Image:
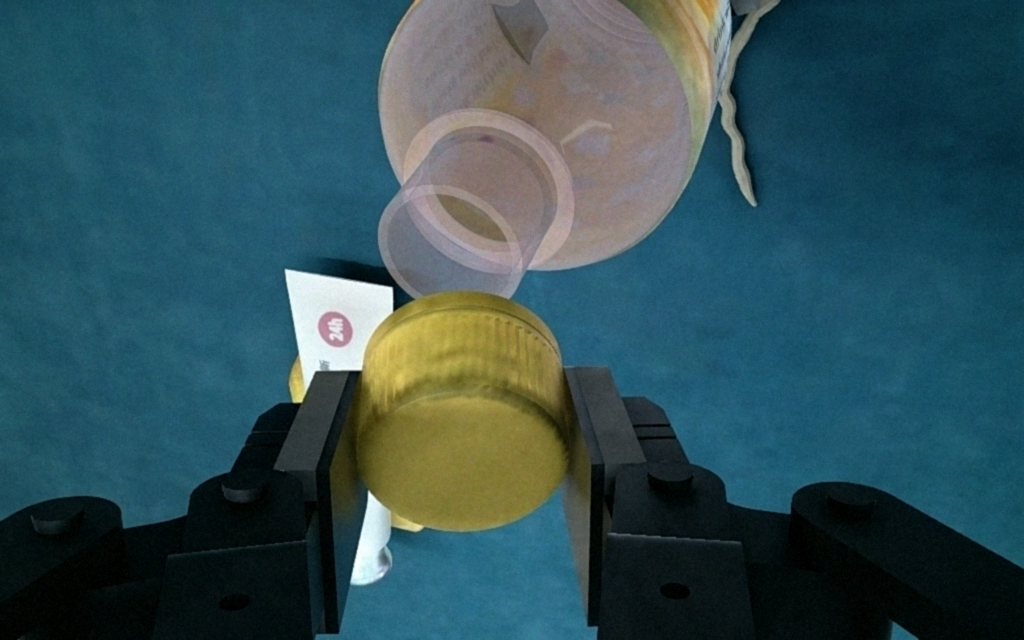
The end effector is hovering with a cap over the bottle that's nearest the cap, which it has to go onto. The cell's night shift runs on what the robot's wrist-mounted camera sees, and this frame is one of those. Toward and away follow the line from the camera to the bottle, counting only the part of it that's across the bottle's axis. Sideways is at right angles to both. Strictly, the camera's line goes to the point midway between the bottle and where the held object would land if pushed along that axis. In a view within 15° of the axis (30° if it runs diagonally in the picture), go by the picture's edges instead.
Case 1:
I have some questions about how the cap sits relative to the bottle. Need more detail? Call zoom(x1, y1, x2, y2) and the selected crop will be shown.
zoom(170, 50, 660, 540)
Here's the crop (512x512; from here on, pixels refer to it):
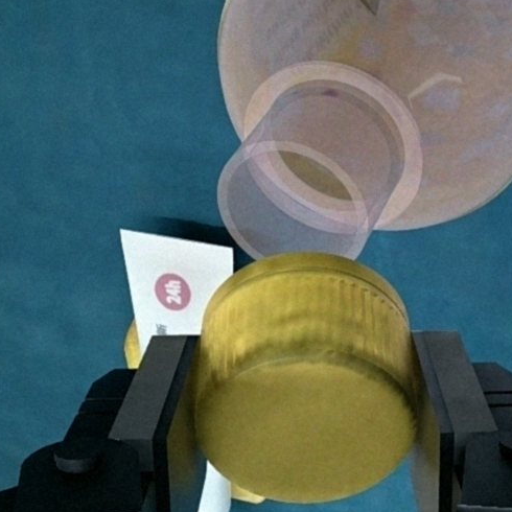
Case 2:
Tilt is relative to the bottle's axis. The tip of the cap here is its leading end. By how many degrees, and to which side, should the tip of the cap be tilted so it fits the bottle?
18.9° to the right
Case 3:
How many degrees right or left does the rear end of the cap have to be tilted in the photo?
18.9° left.
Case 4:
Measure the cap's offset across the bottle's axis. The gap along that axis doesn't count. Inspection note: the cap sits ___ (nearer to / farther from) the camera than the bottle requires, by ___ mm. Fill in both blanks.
Farther from, 3.6 mm
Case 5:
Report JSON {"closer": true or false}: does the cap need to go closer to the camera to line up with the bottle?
{"closer": true}
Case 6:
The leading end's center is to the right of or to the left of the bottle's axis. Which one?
right
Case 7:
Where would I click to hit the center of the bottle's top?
(291,212)
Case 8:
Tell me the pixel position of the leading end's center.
(305,334)
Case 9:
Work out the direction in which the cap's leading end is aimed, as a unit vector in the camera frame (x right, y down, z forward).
[-0.04, -0.62, 0.78]
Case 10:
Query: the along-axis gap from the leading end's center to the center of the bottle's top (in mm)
18.2 mm
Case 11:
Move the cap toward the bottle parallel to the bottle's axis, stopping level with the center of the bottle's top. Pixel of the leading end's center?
(344,265)
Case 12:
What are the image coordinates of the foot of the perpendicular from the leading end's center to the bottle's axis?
(246,277)
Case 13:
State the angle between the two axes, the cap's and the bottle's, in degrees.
20.4 degrees
